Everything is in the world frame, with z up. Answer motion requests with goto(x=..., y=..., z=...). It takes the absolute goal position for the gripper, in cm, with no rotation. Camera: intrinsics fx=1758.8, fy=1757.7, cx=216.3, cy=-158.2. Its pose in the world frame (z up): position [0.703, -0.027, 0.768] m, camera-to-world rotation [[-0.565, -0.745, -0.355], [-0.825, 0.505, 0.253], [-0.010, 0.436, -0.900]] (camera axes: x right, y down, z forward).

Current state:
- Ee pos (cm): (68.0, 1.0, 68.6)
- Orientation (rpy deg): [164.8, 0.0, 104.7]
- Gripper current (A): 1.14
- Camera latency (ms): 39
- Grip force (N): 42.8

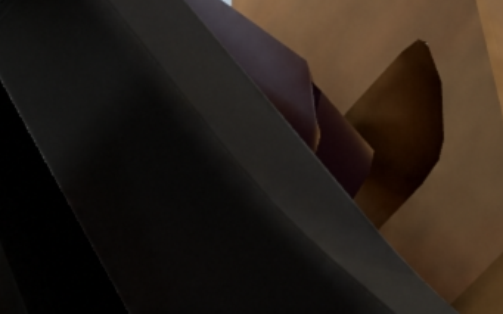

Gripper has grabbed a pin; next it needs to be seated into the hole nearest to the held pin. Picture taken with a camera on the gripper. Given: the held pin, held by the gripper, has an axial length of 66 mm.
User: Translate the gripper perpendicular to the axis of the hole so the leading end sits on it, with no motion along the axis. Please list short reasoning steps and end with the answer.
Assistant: Now at (68.0, 1.0, 68.6)
Move by (0.1, -0.3, 0.0)
x: 68.0 + 0.1 = 68.1
y: 1.0 - 0.3 = 0.7
z: 68.6 + 0.0 = 68.6
Final answer: goto(x=68.1, y=0.7, z=68.6)

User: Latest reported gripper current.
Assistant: 1.14 A
